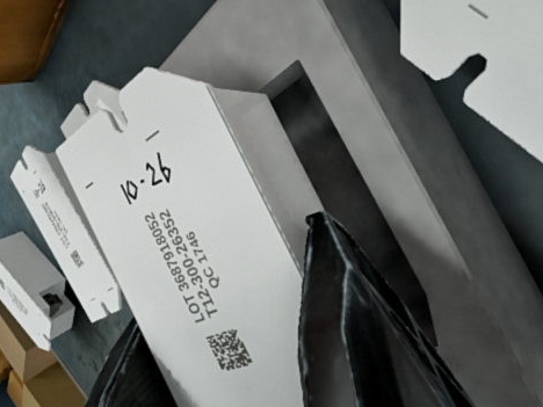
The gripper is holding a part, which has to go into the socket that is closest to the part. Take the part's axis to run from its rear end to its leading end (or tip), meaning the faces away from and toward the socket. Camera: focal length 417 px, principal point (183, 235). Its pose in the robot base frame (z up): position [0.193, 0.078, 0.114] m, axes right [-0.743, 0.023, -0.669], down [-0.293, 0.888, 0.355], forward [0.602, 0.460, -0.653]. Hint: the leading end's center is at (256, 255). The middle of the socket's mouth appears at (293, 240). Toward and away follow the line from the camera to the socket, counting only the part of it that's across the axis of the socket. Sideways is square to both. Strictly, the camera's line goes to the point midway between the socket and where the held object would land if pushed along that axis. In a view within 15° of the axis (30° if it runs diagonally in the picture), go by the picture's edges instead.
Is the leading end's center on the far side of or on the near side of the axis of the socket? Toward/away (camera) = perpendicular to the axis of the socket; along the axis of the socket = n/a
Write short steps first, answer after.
Leading end at (256, 255), socket at (293, 240)
Gap along the axis ≈ 6.3 mm
Pushed straight in, it lands at (269, 245)
Its miss has a component of 21.8 px to the far side
Scale that way ≈ 3.24 px/mm
Offset = 21.8 / 3.24 = 6.7 mm
Final answer: far side
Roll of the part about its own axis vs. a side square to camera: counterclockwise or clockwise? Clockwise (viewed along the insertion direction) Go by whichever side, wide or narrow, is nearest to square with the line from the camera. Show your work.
Across its leading end, its midline runs from (198, 139) to (314, 373)
Square to the camera, that would run from (183, 152) to (334, 367)
So it's rolled about 10° clockwise
Final answer: clockwise
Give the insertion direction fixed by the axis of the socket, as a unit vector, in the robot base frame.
[0.00, 0.00, -1.00]
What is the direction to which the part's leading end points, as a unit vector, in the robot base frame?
[0.16, 0.18, -0.97]
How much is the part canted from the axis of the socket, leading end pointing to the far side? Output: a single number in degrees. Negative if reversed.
14
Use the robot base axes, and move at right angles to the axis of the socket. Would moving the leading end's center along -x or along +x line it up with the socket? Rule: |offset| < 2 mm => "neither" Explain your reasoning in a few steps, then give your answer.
Move toward the bottom of the picture ≈ 2.4 mm, along [-0.75, 0.66, 0.00]
Move to the far side ≈ -6.7 mm, along [0.66, 0.75, 0.00]
x: 2.4 × -0.75 + -6.7 × 0.66 = -6.2 mm
Final answer: -x
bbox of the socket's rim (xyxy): [175, 58, 460, 371]
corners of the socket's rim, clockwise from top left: (175, 158), (298, 58), (460, 356), (289, 371)
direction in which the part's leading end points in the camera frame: [0.54, -0.23, 0.81]
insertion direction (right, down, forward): [0.67, -0.36, 0.65]
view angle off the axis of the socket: 37°
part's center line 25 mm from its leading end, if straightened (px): (187, 302)
